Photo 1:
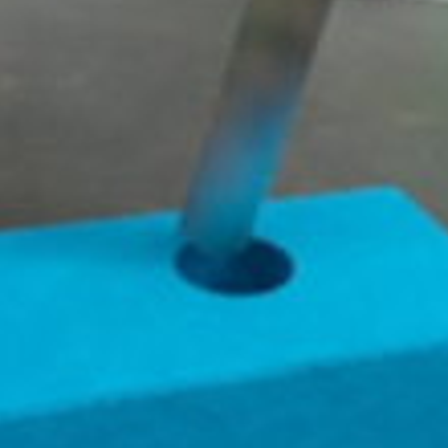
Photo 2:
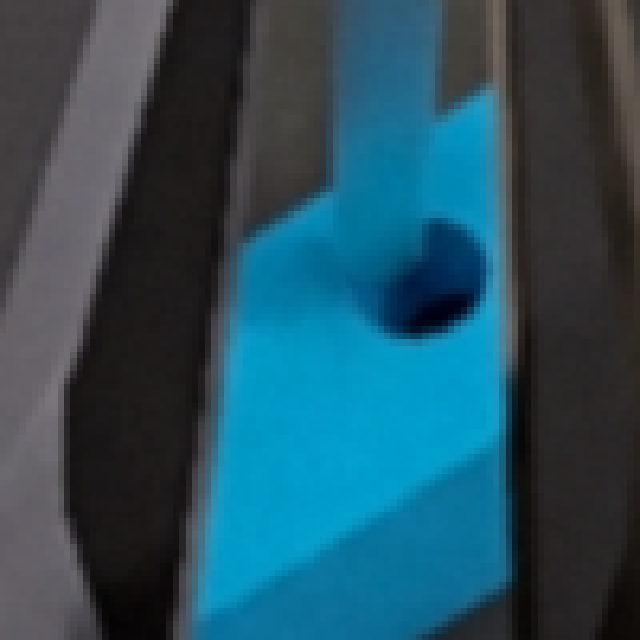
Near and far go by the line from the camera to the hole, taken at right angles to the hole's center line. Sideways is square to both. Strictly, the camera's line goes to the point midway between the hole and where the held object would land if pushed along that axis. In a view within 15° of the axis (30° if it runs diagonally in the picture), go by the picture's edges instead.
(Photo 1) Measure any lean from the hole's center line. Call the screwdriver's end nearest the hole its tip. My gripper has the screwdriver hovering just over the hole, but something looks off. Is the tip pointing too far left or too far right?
Too far left.

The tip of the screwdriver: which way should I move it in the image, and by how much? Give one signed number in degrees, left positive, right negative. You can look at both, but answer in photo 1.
-13°

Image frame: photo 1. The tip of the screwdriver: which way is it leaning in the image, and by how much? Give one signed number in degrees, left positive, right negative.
13°

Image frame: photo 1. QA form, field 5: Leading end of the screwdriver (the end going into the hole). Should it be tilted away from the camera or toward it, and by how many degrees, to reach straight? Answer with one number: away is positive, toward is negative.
-4°

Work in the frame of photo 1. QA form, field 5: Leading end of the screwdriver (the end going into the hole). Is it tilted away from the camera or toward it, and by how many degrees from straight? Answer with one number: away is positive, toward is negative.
4°

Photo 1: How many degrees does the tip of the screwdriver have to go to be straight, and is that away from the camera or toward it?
4°, toward the camera

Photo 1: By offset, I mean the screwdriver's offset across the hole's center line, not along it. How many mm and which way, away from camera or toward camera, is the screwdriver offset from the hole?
3.0 mm away from the camera.

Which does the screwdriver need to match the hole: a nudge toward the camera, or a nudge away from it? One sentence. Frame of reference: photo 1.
It needs a nudge toward the camera.

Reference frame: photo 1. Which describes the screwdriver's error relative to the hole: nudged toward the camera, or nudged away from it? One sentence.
It's nudged away from the camera.

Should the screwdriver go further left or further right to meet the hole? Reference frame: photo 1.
right
